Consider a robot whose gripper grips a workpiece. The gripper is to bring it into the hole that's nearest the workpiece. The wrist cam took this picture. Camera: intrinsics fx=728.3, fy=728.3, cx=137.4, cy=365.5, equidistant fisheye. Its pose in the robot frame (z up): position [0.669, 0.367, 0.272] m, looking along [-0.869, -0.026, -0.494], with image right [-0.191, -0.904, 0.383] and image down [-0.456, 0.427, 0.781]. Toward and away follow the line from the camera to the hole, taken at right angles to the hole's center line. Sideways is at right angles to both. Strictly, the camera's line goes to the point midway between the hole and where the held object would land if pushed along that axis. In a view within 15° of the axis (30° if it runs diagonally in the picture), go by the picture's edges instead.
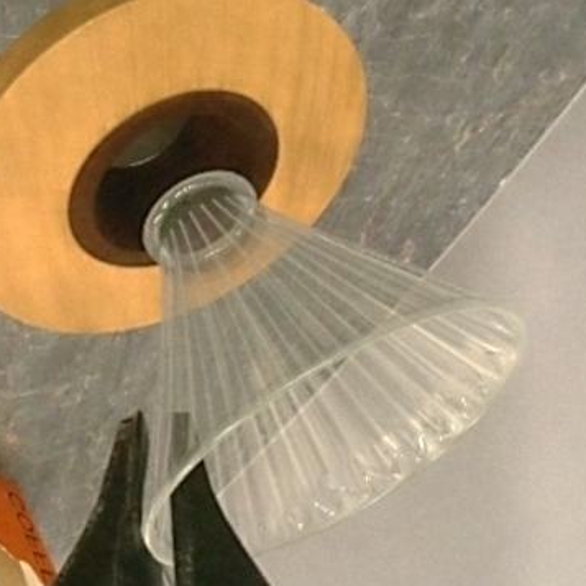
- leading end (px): (199, 218)
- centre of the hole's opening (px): (178, 186)
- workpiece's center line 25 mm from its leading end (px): (240, 281)
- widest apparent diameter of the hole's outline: 175 px
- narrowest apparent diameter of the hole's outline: 114 px
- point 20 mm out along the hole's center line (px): (211, 238)
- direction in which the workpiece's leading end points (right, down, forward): [-0.37, -0.76, 0.54]
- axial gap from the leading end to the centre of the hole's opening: 4.3 mm
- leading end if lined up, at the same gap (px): (185, 197)
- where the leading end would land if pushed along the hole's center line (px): (192, 208)
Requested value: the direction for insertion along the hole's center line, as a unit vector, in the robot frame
[0.00, 0.00, -1.00]
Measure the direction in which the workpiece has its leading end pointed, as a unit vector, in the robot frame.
[-0.05, 0.00, -1.00]
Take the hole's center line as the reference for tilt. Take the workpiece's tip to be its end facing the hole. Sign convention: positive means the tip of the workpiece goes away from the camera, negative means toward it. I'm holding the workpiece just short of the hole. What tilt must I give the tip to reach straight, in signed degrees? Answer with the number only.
-3
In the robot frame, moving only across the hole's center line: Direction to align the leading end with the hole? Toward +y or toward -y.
+y
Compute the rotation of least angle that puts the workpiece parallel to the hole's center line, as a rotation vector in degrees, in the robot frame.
[0, -3, 0]
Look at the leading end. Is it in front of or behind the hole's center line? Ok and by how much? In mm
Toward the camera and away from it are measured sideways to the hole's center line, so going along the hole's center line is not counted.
10.9 mm behind
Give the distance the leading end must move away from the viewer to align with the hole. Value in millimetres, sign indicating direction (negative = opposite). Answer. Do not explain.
-10.9
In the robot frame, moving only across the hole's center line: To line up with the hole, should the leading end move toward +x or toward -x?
+x
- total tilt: 3 degrees
